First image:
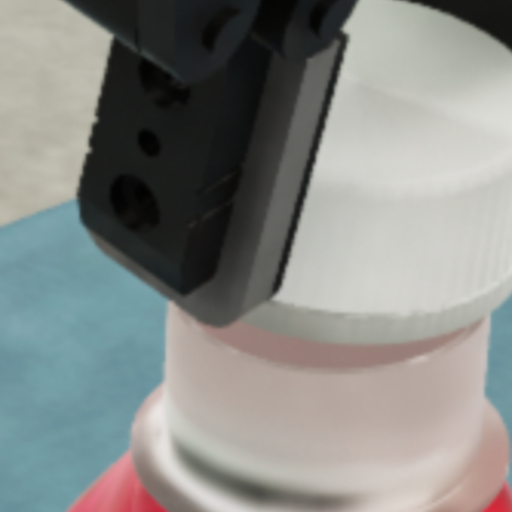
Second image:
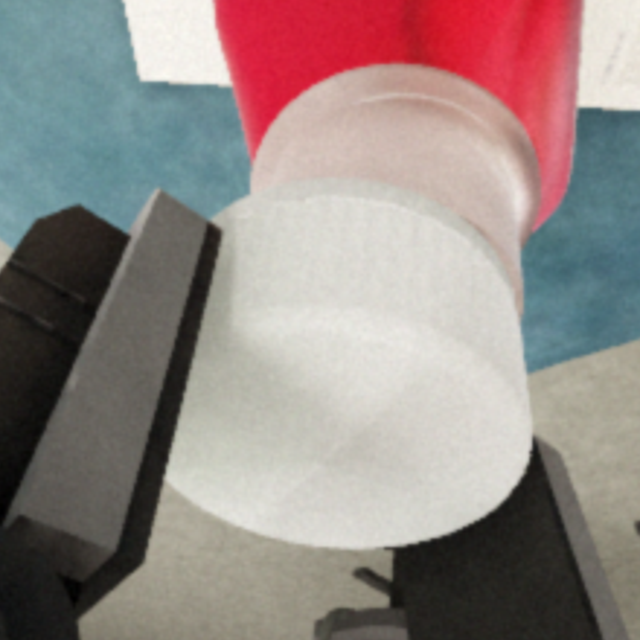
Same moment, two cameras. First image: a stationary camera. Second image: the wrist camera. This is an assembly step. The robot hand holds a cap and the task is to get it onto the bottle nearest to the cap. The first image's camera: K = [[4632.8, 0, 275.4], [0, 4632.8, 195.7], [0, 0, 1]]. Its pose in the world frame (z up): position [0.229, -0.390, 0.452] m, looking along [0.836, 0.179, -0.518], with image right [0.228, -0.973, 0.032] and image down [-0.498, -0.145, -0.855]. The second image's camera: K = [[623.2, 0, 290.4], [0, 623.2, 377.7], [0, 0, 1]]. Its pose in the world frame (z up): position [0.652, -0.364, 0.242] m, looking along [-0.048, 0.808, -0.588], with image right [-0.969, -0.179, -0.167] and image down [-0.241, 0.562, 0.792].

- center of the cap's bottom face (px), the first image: (334, 236)
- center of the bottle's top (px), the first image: (330, 285)
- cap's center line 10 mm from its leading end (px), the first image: (344, 158)
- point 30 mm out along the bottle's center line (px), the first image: (341, 40)
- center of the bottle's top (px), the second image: (377, 313)
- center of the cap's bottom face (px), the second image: (338, 328)
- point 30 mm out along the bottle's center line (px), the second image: (349, 542)
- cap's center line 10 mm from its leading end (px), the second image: (330, 392)
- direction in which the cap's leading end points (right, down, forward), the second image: [0.13, -0.75, 0.64]
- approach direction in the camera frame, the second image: [0.17, -0.79, 0.59]
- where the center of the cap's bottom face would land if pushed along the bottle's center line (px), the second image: (341, 307)
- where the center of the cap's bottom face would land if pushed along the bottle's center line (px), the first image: (333, 263)
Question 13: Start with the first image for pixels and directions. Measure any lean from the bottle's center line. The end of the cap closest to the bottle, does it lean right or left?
It leans left.
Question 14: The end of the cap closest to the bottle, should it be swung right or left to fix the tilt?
It should be swung right.
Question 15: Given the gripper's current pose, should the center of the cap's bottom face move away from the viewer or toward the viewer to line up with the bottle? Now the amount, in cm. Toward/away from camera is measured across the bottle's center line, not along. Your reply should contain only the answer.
0.44 cm toward
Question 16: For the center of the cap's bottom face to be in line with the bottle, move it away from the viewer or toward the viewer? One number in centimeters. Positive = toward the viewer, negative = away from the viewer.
0.44
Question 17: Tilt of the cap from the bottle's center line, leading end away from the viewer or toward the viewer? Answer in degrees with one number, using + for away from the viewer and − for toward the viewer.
2
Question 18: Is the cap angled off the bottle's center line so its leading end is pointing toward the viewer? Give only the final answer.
no
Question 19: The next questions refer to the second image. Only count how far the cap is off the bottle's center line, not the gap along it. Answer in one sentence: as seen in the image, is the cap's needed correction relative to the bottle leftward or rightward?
Its needed correction is rightward.
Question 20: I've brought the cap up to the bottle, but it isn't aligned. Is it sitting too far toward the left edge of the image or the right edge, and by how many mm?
The left edge, 4.4 mm
